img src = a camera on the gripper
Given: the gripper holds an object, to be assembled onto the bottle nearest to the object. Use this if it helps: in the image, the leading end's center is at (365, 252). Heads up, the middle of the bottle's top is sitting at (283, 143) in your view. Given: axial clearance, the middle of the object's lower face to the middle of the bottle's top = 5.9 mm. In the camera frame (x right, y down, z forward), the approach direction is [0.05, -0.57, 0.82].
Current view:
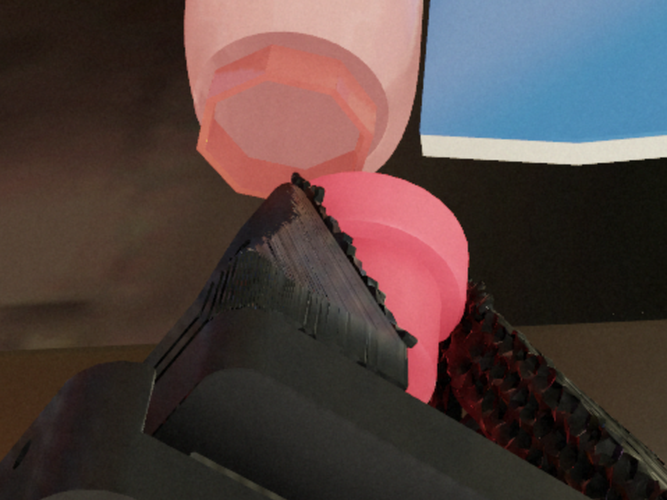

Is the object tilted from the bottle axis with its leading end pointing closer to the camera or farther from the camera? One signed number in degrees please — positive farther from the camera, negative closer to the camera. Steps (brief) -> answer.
If it were straight, the object would be seen about 49° from end-on
It's seen about 44° from end-on
Its tail end leans 49 - 44 = 5° closer to the camera, so its leading end points farther from the camera
Final answer: 5
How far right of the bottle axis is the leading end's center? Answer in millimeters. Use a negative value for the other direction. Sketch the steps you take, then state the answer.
Leading end at (365, 252), bottle at (283, 143)
Gap along the axis ≈ 5.9 mm
Pushed straight on, it lands at (368, 227)
Its miss has a component of 97.1 px right
Scale that way ≈ 5.71 px/mm
Offset = 97.1 / 5.71 = 17.0 mm
Final answer: 17.0
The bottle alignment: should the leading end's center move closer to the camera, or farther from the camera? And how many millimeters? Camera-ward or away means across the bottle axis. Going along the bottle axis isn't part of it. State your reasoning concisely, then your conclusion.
Leading end at (365, 252), bottle at (283, 143)
Gap along the axis ≈ 5.9 mm
Pushed straight on, it lands at (368, 227)
Its miss has a component of 68.9 px farther from the camera
Scale that way ≈ 4.03 px/mm
Offset = 68.9 / 4.03 = 17.1 mm
Final answer: Closer, 17.1 mm
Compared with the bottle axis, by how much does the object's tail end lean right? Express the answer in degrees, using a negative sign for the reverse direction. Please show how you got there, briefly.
Leading end at (365, 252)
10 mm back along its center line: (358, 295)
If it were straight, that would be at (359, 298)
The difference has a component of 1.7 px left
At about 5.95 px/mm, that's 1.7 / 5.95 = 0.3 mm
Its tail end leans asin(0.3 / 10) = 2° that way, so its leading end points right
Final answer: -2
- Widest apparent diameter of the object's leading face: 206 px
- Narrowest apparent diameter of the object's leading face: 152 px
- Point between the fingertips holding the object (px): (359, 261)
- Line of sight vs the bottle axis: 44°
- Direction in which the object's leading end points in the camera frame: [0.06, -0.49, 0.87]
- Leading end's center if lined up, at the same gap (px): (278, 168)
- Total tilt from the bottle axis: 5°
